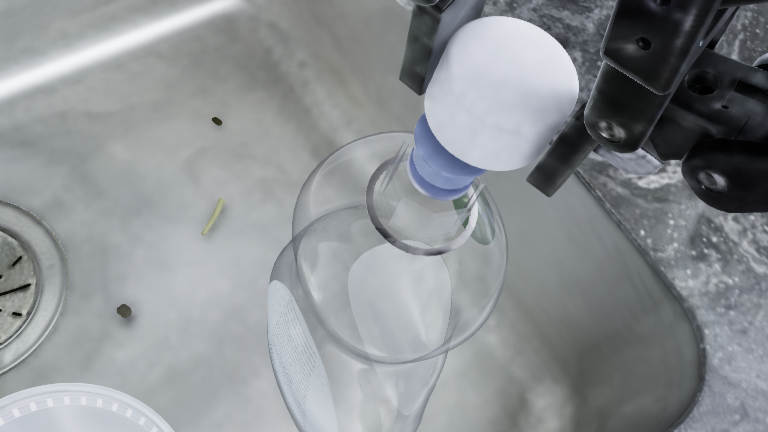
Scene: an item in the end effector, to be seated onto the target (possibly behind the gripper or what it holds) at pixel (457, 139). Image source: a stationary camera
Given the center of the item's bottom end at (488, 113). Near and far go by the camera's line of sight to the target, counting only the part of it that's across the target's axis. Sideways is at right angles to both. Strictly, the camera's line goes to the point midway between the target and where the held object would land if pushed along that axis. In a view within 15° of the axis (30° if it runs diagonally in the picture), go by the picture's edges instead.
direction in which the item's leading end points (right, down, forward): [-0.20, 0.44, 0.88]
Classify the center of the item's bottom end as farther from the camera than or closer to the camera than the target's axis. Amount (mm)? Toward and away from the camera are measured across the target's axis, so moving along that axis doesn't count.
10 mm farther
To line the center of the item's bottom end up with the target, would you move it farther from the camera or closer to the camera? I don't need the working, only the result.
closer
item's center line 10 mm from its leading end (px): (502, 89)
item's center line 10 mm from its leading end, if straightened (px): (502, 89)
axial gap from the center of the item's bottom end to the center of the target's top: 2 mm
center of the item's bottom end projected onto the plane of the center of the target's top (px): (485, 117)
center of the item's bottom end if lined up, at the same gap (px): (459, 135)
